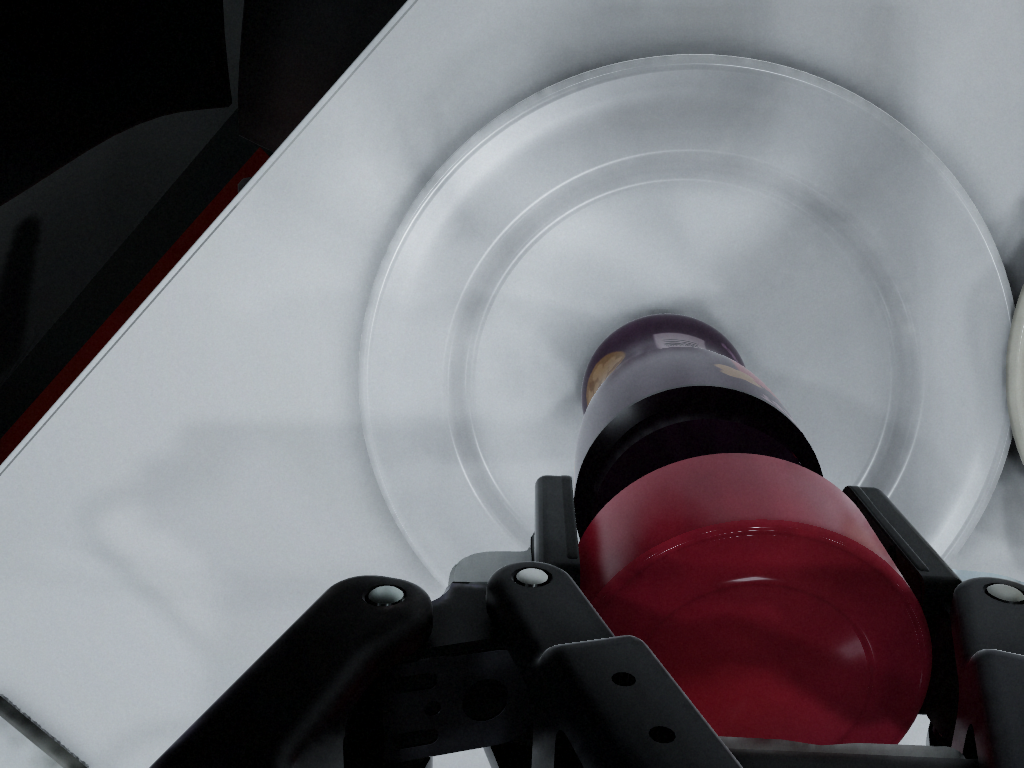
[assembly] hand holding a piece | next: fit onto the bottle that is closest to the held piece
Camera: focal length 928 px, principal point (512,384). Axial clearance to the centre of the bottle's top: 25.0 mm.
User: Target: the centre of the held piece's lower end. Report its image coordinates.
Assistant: (722,592)
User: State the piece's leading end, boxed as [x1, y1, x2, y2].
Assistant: [567, 451, 880, 716]
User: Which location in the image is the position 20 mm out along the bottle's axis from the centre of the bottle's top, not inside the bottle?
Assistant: (719,573)
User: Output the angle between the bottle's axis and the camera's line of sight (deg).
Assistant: 23
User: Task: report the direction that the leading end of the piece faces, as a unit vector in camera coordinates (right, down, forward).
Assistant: [0.04, -0.37, 0.93]
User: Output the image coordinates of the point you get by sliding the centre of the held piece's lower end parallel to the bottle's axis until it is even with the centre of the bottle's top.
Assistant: (704,532)
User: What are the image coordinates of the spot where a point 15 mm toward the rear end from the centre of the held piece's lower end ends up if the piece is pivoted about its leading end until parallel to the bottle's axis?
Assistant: (736,638)
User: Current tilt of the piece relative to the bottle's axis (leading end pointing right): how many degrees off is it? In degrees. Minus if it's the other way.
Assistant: 0
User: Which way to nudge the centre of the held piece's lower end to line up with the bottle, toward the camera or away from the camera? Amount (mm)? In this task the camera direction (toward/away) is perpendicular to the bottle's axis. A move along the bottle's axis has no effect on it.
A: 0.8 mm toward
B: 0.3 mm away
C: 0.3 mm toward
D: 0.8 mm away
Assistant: A
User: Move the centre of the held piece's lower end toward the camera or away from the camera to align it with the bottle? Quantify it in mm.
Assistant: 0.8 mm toward
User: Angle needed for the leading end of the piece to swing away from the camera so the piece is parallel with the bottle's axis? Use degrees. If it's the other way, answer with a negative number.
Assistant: +9
